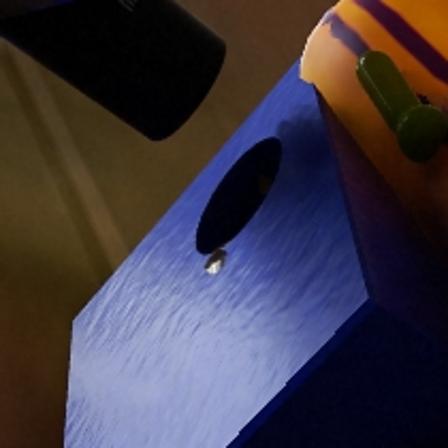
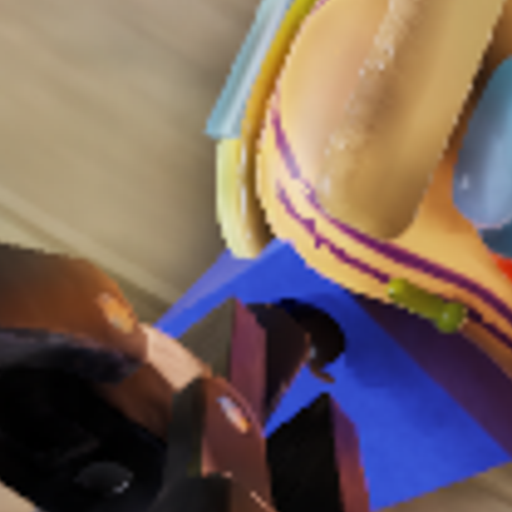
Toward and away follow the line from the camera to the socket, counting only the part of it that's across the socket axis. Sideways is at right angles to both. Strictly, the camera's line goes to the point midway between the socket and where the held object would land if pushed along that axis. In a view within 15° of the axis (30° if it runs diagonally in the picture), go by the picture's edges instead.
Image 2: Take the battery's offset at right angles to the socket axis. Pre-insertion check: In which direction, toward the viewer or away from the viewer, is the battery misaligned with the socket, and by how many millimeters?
Toward the viewer, 6.5 mm

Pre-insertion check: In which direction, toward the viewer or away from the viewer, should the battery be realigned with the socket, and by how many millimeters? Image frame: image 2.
Away from the viewer, 6.5 mm

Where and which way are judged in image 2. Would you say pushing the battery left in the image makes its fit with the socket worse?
Yes

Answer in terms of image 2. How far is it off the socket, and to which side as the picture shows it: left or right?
4.5 mm to the left

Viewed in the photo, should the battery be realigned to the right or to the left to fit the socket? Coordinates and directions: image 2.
Right
